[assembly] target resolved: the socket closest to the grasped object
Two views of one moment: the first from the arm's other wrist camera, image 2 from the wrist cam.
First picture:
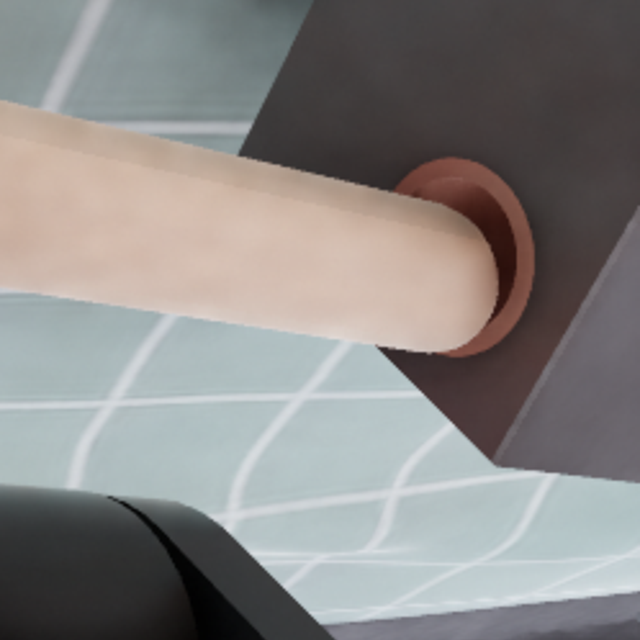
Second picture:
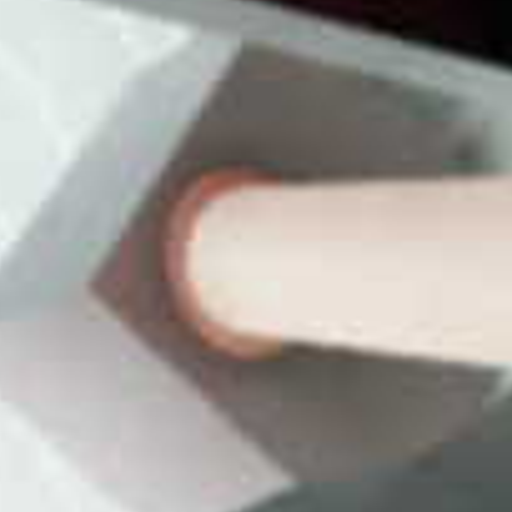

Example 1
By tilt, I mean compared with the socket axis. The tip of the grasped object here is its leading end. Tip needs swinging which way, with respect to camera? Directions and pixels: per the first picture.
Toward the camera.
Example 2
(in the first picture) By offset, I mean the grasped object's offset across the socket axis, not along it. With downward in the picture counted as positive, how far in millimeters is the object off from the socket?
+2.6 mm
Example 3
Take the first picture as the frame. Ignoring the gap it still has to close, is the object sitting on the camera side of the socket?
Yes
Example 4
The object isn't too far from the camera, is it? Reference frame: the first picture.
No, it isn't.
